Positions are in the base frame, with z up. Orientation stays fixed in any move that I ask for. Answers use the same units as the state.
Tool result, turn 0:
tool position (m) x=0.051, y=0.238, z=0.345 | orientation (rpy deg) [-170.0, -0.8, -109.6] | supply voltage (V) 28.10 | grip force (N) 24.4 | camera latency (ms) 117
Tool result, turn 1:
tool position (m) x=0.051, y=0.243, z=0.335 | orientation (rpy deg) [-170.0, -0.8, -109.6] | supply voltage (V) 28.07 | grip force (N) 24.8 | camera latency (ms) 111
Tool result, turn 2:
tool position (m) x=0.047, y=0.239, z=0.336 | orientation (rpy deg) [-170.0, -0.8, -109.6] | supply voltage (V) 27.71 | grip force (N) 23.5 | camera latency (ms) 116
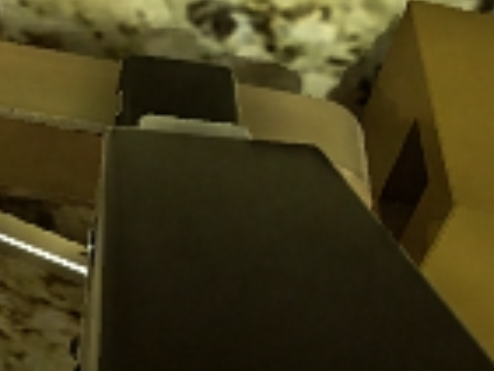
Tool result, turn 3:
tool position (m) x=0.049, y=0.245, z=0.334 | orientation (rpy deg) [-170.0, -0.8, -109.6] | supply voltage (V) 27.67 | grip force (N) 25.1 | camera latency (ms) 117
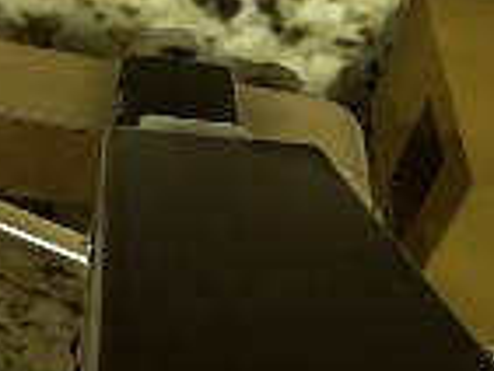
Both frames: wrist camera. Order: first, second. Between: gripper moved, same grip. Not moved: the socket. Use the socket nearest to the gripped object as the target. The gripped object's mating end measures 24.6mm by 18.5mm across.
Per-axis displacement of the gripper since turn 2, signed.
x=0.002, y=0.006, z=-0.002
